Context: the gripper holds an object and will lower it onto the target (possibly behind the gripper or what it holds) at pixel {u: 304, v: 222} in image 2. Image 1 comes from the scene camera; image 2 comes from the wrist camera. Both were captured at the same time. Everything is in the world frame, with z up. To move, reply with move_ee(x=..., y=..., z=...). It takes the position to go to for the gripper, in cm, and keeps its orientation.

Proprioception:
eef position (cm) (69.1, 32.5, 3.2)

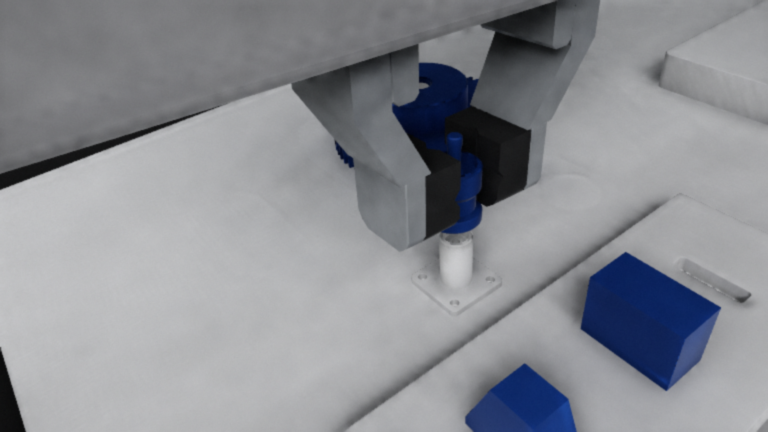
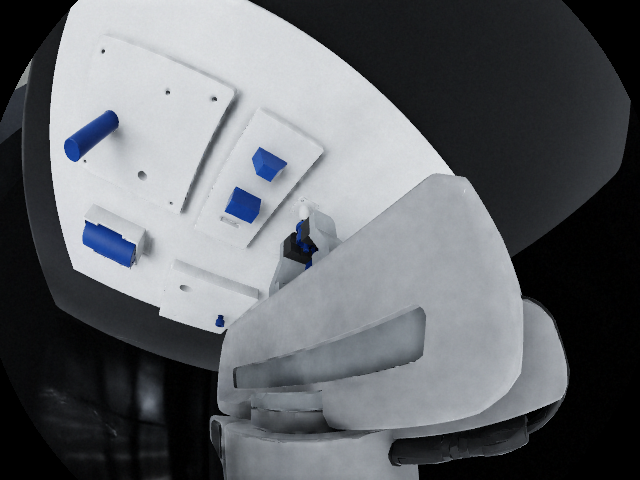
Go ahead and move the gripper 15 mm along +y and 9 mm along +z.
move_ee(x=69.1, y=34.0, z=4.1)
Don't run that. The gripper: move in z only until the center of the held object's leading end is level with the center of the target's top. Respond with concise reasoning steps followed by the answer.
Now at (69.1, 32.5, 3.2)
Move by (0.0, 0.0, -0.7)
x: 69.1 + 0.0 = 69.1
y: 32.5 + 0.0 = 32.5
z: 3.2 - 0.7 = 2.5
Answer: move_ee(x=69.1, y=32.5, z=2.5)
